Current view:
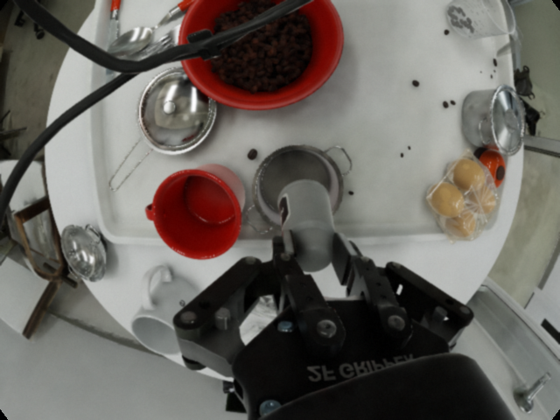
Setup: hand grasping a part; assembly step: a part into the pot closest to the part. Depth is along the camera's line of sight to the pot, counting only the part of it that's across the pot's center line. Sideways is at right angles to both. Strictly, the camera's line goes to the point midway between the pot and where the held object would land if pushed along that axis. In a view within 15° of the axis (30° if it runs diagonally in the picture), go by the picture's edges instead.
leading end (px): (303, 201)
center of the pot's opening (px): (298, 191)
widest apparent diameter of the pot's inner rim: 84 px
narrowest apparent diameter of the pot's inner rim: 81 px
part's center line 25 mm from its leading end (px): (306, 219)
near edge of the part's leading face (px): (293, 181)
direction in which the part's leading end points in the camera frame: [-0.01, -0.61, 0.80]
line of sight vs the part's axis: 36°
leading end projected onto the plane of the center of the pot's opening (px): (298, 191)
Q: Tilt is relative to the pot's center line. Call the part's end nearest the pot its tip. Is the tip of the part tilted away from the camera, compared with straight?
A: No
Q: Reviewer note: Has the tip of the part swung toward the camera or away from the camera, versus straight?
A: The tip has swung 17° toward the camera.
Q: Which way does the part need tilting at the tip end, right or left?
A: Left
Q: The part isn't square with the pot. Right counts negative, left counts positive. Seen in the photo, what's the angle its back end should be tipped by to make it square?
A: -9°
